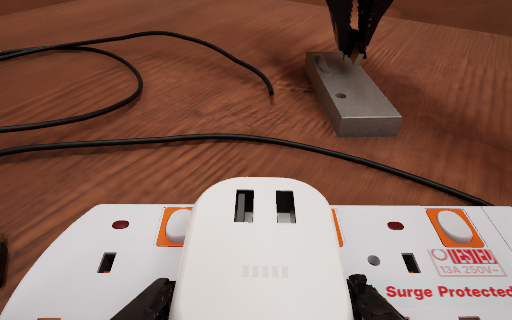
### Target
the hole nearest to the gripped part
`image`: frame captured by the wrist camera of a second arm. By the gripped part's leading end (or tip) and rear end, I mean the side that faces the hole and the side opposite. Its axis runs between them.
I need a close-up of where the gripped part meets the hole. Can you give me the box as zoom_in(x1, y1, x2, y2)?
zoom_in(280, 0, 410, 130)
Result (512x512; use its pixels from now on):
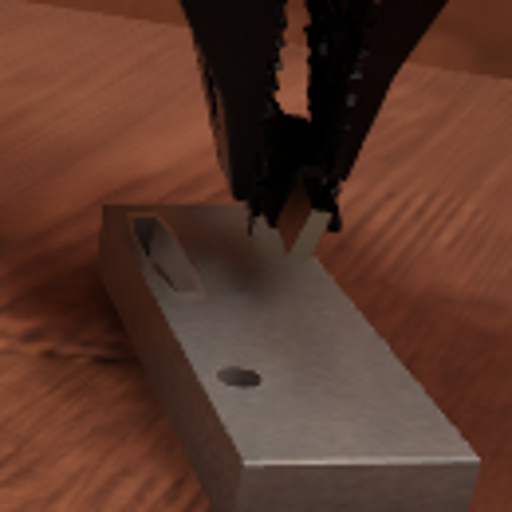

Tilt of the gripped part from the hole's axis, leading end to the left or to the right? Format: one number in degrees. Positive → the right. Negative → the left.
-14

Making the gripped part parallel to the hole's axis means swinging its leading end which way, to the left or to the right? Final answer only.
Right

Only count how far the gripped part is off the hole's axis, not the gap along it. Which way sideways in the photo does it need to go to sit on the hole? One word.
left

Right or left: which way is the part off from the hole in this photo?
It's off to the right.

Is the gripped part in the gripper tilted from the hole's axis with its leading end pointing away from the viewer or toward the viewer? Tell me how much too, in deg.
14° away
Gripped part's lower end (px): (272, 200)
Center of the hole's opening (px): (164, 252)
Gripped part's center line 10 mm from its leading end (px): (291, 161)
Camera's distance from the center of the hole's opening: 32.4 cm
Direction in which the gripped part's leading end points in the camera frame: [-0.20, 0.58, 0.79]
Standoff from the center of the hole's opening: 0.0137 m
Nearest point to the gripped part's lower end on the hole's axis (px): (173, 191)
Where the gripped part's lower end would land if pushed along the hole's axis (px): (260, 262)
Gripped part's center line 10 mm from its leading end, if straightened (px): (281, 153)
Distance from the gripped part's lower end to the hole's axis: 0.0210 m
